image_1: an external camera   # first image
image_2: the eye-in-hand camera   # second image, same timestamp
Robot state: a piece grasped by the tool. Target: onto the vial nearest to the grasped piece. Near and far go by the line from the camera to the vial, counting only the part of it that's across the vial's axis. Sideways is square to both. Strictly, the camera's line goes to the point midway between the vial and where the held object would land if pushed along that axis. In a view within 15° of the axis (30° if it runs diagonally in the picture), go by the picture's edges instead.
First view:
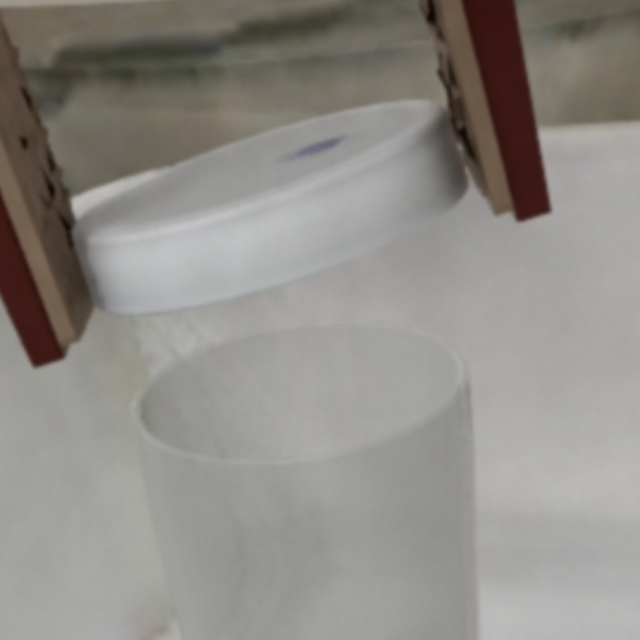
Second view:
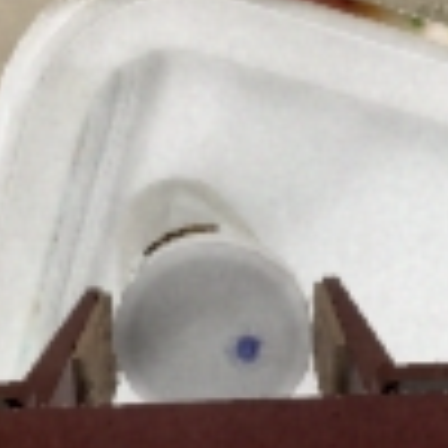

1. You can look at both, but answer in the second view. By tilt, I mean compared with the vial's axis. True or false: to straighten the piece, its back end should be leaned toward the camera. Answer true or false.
false
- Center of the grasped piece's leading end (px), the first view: (278, 241)
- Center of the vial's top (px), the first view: (297, 383)
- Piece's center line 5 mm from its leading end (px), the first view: (265, 198)
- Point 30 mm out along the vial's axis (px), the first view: (262, 131)
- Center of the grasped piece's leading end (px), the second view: (213, 326)
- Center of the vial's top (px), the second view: (201, 298)
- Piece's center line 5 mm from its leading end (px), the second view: (212, 333)
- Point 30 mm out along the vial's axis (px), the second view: (222, 350)
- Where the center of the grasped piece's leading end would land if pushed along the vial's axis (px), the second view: (202, 298)
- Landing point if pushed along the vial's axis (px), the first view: (298, 383)
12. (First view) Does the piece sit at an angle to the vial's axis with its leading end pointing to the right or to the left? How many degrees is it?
9.5° right
